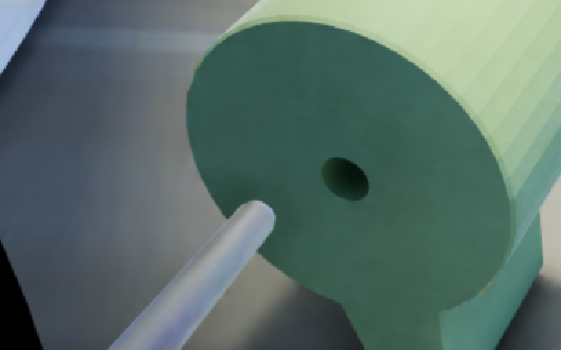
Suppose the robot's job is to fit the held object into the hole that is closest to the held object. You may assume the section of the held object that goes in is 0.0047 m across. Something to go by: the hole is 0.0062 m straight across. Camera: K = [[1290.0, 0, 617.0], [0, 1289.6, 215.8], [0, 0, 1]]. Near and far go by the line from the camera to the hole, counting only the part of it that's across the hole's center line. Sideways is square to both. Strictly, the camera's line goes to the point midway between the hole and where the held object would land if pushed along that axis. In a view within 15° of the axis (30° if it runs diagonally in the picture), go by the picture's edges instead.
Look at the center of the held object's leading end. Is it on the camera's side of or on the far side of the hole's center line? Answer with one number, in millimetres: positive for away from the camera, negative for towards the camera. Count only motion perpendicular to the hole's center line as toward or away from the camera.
-8.0

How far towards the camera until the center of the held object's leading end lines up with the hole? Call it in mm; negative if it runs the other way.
-8.0

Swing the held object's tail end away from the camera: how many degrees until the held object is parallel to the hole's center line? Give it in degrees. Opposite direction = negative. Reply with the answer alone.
-1

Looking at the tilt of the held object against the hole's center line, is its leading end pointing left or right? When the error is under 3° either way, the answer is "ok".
ok

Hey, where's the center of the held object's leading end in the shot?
(263, 209)

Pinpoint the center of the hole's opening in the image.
(345, 179)

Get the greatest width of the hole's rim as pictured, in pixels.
54 px

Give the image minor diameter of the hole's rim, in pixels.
36 px

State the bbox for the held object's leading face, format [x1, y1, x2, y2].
[246, 194, 281, 224]

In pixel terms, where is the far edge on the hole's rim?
(333, 193)

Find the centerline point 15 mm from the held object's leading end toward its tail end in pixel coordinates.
(183, 305)

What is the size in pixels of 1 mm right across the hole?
8.6

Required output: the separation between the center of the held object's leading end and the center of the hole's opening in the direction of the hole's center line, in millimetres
18.0 mm

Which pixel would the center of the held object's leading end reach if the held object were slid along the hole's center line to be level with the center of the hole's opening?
(345, 116)
